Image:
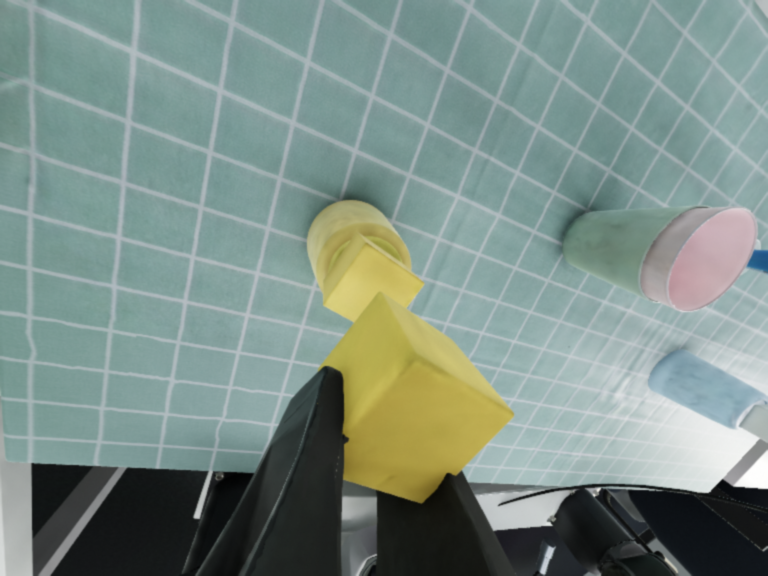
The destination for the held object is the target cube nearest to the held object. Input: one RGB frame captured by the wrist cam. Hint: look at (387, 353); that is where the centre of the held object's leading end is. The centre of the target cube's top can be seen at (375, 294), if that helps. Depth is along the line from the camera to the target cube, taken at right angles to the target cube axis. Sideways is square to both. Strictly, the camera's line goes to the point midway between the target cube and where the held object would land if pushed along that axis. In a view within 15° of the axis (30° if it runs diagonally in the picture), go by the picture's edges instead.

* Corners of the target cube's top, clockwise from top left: (366, 241), (426, 283), (383, 339), (321, 305)
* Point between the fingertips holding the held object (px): (372, 408)
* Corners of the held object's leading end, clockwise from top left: (379, 289), (452, 339), (394, 406), (316, 368)
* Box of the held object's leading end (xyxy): [316, 289, 452, 406]
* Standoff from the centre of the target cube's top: 34 mm
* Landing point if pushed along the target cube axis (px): (371, 312)
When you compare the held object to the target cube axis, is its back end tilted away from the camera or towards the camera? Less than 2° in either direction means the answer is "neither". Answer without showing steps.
neither
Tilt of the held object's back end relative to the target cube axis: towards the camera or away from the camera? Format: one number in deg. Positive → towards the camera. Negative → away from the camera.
0
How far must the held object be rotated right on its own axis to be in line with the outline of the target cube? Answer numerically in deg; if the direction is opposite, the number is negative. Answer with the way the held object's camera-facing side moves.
-2
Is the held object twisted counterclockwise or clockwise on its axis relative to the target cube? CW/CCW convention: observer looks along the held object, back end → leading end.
Clockwise
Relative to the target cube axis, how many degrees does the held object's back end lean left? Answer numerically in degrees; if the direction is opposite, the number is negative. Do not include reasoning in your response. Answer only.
0
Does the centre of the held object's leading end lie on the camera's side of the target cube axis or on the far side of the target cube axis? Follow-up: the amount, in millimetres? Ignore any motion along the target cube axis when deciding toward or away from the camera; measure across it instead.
7 mm to the far side
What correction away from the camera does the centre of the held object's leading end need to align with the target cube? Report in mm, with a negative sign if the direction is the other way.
-7
